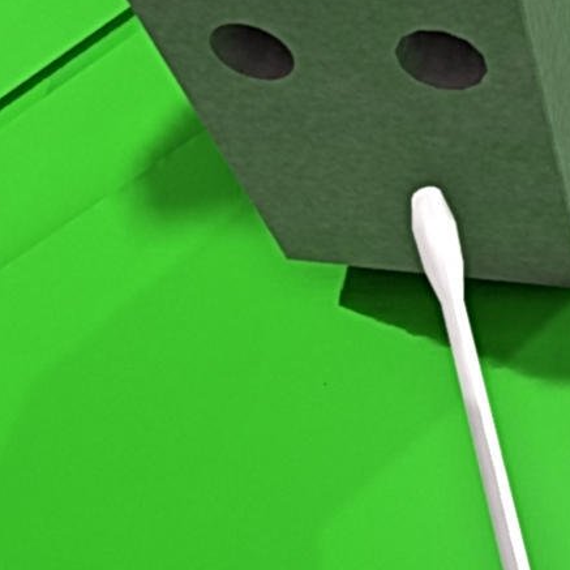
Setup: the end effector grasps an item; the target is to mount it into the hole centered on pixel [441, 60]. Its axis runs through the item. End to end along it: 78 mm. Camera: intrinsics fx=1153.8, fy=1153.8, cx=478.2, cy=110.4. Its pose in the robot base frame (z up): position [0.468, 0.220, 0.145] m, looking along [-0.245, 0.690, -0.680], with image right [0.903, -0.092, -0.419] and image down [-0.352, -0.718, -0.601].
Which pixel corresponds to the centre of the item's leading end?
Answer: (424, 188)
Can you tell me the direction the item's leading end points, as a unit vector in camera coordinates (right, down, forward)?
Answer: [-0.22, -0.75, 0.62]
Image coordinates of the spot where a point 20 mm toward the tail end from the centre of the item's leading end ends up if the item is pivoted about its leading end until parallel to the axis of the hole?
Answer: (381, 342)
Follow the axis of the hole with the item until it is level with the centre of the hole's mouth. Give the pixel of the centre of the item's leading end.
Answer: (436, 145)
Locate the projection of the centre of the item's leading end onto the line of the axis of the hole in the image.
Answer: (427, 105)
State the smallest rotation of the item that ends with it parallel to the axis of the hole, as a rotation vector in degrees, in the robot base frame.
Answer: [-7, 2, -24]
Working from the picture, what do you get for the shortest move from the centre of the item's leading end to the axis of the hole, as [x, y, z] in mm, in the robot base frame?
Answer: [7.6, -2.6, 14.7]
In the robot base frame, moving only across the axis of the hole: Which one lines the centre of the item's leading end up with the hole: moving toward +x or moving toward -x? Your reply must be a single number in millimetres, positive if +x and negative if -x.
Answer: 7.6
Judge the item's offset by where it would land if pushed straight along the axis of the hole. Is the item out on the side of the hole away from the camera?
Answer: Yes
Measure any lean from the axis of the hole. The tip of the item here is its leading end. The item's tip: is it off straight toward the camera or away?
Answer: Away, by 9°.
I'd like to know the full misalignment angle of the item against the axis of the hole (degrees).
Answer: 25
